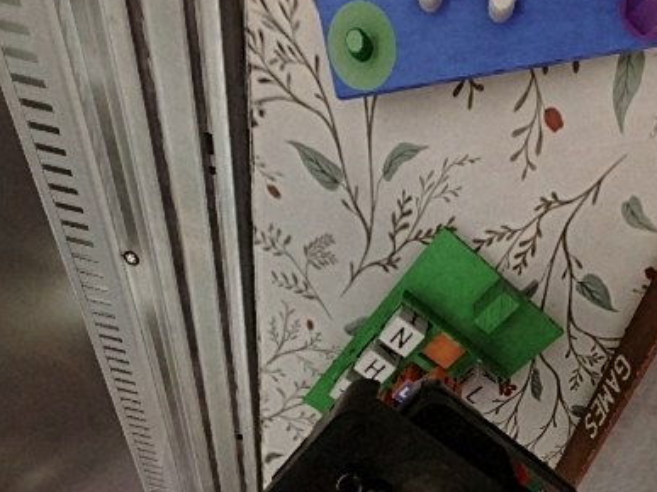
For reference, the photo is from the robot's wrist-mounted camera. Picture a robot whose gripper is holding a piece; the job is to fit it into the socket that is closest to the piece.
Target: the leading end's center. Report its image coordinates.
(438, 385)

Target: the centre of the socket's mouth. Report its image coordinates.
(443, 354)

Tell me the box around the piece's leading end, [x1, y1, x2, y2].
[413, 364, 463, 404]

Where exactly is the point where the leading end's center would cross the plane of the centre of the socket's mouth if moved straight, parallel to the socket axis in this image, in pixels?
(443, 354)
